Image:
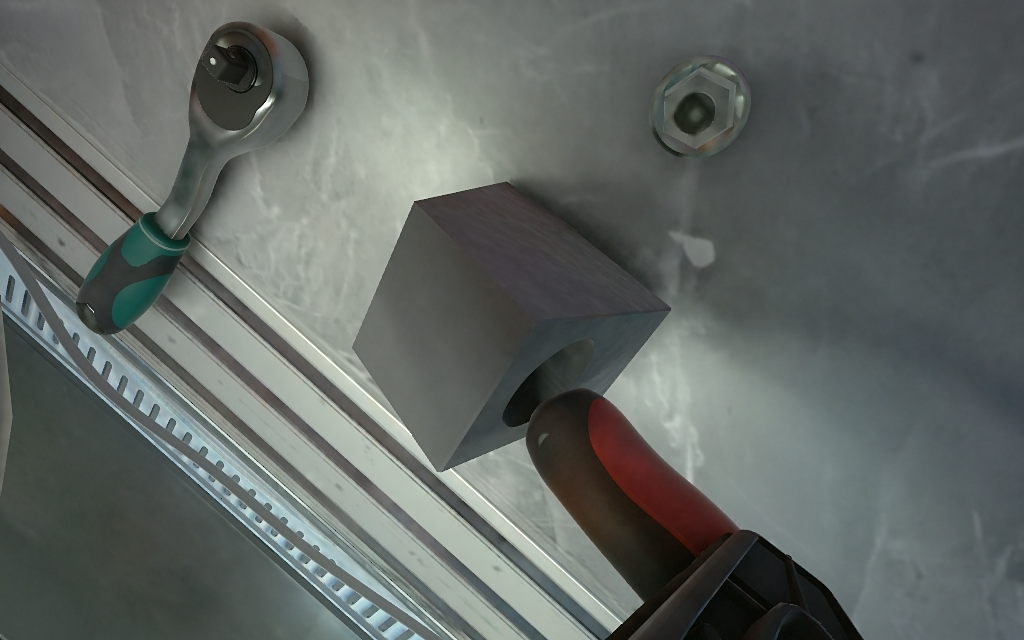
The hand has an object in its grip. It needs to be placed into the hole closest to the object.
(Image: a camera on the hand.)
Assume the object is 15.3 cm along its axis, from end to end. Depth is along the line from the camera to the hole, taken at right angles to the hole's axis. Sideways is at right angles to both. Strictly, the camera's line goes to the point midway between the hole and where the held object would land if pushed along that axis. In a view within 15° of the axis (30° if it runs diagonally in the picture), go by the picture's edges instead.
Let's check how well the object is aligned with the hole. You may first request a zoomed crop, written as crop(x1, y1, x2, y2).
crop(370, 320, 660, 610)
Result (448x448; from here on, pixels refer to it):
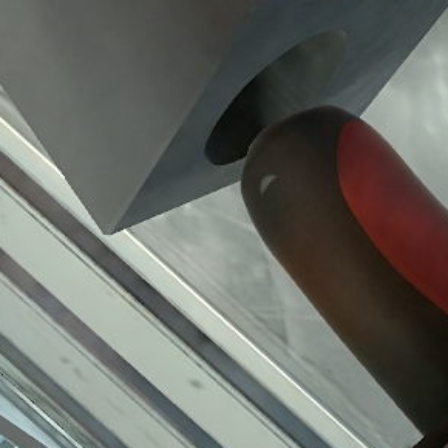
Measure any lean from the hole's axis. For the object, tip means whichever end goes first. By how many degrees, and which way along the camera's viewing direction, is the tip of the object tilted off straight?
1.7° toward the camera
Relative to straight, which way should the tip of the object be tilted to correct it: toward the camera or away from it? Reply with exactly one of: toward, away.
away
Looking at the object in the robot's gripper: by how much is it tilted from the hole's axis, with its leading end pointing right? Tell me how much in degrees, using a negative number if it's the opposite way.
0.0
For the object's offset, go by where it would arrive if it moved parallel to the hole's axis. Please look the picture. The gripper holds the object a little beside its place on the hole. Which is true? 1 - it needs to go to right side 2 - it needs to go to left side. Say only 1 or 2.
1
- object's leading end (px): (271, 132)
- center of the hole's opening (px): (278, 100)
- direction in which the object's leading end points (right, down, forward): [-0.63, -0.65, 0.43]
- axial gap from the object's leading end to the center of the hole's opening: 3 mm
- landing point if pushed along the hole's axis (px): (258, 118)
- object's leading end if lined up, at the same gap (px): (291, 114)
